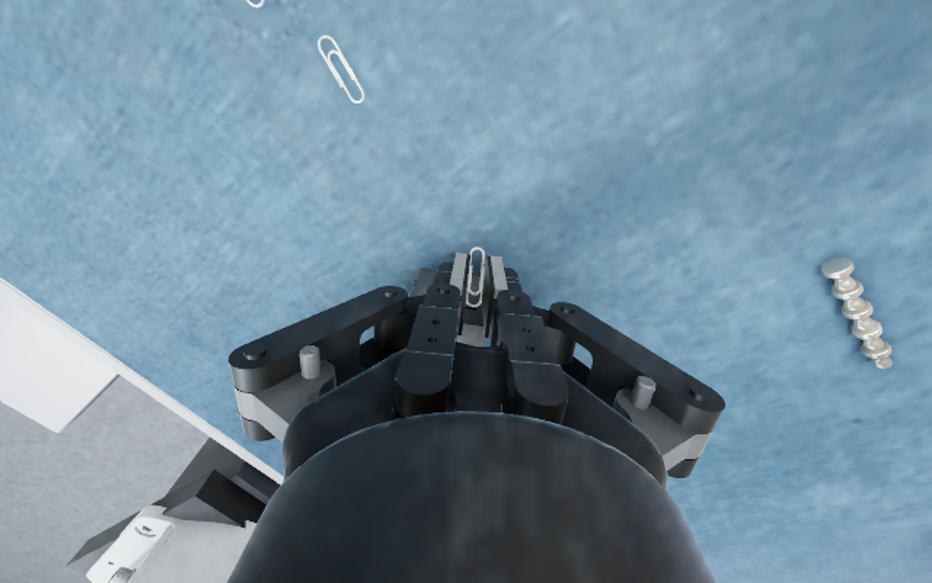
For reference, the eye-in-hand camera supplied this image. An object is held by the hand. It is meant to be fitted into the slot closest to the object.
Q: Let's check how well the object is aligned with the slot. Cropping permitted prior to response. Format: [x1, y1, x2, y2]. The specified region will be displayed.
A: [390, 220, 540, 370]
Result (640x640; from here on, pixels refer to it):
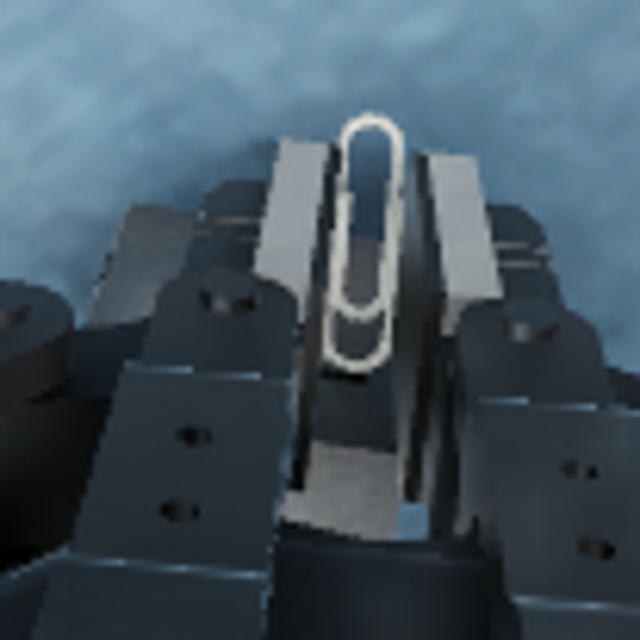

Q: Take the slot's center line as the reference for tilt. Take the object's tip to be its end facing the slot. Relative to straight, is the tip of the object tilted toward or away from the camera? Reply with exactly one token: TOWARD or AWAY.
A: TOWARD

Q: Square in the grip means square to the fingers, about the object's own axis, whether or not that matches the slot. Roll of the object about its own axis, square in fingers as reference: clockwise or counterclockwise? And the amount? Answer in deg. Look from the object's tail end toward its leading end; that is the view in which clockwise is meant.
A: Can't tell exactly from this view: somewhere between 15° clockwise and 23° counterclockwise. A closer look or another angle would help.

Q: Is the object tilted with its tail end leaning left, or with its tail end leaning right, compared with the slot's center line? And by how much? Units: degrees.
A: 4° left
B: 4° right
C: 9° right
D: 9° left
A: A

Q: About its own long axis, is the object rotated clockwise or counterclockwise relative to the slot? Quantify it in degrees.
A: Unclear from this view: somewhere between 7° clockwise and 30° counterclockwise. I'd look again from closer, or from another side.

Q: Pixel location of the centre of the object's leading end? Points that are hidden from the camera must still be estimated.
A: x=353, y=370

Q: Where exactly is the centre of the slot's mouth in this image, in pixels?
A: x=327, y=374

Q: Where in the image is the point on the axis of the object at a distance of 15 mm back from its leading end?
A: x=366, y=238

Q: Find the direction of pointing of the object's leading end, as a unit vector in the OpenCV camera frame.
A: [-0.09, 0.98, 0.19]

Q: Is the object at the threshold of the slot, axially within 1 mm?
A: Yes

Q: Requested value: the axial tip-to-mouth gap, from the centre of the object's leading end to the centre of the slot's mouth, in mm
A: 0.9

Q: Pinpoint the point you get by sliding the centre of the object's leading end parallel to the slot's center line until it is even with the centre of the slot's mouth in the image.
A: x=352, y=377

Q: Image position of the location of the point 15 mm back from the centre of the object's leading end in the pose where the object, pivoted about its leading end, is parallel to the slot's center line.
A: x=373, y=253
